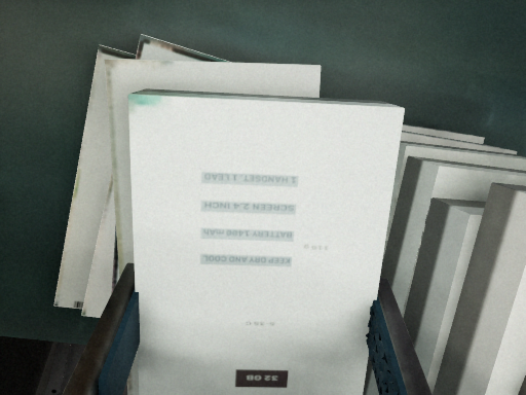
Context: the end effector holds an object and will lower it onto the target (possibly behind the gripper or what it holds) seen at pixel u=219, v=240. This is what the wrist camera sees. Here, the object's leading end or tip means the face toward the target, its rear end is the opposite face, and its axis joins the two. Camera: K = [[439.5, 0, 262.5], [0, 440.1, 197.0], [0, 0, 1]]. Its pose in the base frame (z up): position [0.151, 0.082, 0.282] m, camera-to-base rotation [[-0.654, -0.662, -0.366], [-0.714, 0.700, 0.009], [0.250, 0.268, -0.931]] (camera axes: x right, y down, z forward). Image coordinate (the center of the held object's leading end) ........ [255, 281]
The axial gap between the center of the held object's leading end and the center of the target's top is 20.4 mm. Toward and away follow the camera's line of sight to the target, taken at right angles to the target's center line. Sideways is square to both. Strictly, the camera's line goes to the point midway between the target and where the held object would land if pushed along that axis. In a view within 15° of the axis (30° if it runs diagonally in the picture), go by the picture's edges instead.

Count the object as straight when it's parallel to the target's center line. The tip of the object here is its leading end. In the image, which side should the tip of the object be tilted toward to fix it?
Left

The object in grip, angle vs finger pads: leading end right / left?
Left

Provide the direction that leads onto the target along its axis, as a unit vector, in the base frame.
[0.00, 0.00, -1.00]

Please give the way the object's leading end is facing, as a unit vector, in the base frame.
[-0.12, -0.17, -0.98]

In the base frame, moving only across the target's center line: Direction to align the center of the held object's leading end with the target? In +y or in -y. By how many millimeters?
0.4 mm +y

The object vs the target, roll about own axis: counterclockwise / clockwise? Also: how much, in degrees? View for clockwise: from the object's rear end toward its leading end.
1° clockwise

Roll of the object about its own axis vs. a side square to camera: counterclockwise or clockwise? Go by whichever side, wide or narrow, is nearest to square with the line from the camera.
Clockwise

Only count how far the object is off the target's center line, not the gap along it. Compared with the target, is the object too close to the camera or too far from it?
Too far
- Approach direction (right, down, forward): [-0.25, -0.27, 0.93]
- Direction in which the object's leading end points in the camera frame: [-0.04, -0.30, 0.95]
